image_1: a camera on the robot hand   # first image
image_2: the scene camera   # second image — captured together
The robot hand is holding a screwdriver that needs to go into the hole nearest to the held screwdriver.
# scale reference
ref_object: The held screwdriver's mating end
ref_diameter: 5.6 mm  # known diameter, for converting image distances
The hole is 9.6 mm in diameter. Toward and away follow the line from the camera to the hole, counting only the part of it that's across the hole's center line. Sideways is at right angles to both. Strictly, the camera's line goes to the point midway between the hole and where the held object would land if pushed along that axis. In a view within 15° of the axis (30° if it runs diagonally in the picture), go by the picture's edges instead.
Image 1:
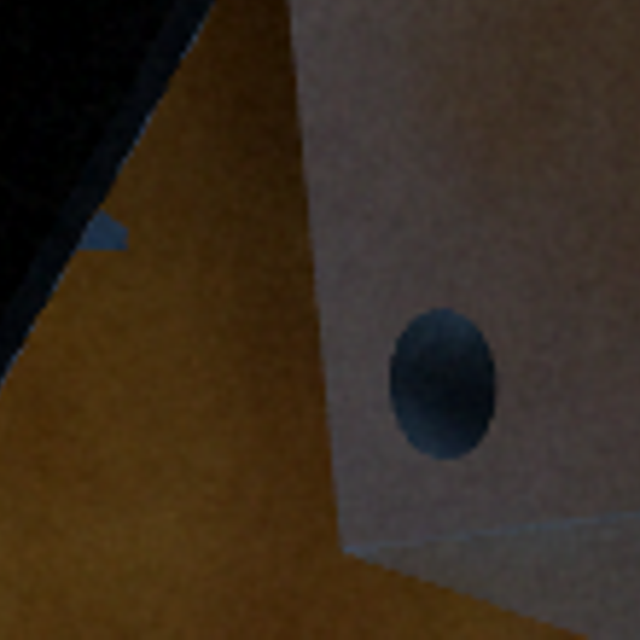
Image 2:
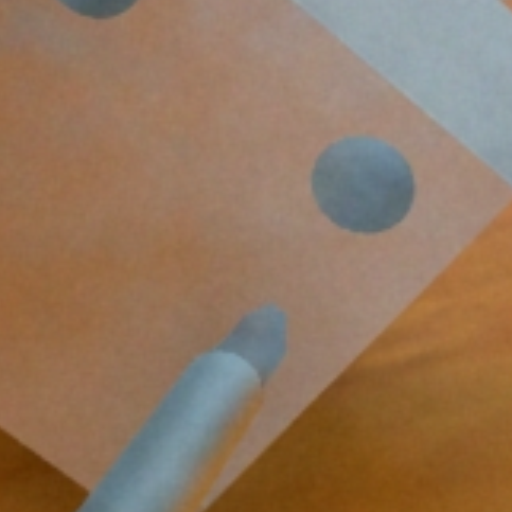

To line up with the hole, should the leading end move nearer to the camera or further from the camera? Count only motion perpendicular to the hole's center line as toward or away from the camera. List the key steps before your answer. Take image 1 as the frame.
Image 1: leading end at (121, 241), hole at (442, 383)
Image 2: leading end at (275, 312), hole at (362, 185)
Let g be the gap along the axis, d the offset away from image 1's camera, and s the offset downward in image 1
s ≈ -1.8 mm
In image 1 it looks 18.6 mm out along the axis: 0.77 g + 0.64 d = 18.6
In image 2 it looks -2.4 mm across the axis (right is positive): 0.77 d + 0.64 s = -2.4
Solving: g = 25.5 mm, d = -1.6 mm
So: Further
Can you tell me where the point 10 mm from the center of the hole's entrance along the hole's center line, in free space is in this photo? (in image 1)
(309, 336)
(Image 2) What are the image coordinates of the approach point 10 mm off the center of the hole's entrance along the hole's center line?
(343, 233)
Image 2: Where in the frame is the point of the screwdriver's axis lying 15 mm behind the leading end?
(214, 401)
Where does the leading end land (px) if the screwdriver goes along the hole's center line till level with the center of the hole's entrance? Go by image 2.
(337, 178)
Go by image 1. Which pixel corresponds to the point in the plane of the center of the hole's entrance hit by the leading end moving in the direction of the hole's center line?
(464, 362)
